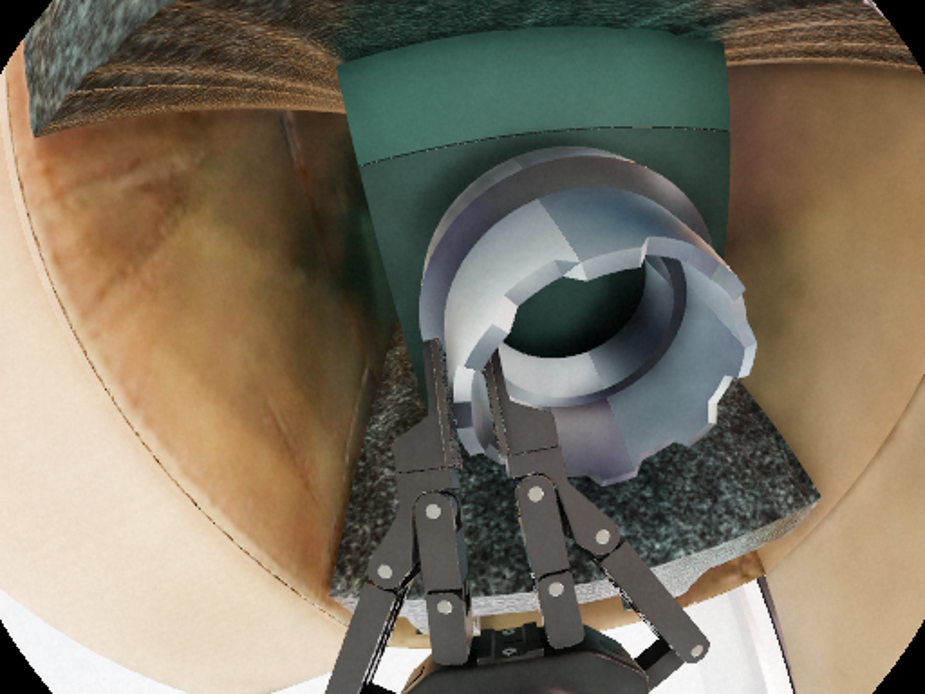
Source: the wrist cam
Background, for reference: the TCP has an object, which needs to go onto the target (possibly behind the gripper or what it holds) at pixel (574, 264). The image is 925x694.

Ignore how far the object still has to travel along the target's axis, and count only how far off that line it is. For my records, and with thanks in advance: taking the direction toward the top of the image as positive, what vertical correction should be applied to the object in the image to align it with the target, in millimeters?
+6 mm
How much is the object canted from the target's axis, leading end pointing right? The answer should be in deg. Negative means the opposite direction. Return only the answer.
-1
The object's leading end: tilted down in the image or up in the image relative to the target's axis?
Up
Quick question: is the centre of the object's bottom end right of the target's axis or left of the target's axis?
Left
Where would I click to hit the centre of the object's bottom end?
(566, 290)
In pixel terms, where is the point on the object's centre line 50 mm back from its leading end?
(605, 369)
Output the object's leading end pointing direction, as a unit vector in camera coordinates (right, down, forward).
[-0.03, -0.61, 0.79]
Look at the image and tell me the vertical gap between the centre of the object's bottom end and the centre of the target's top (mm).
17 mm
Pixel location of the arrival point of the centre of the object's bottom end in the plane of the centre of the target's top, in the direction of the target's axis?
(557, 275)
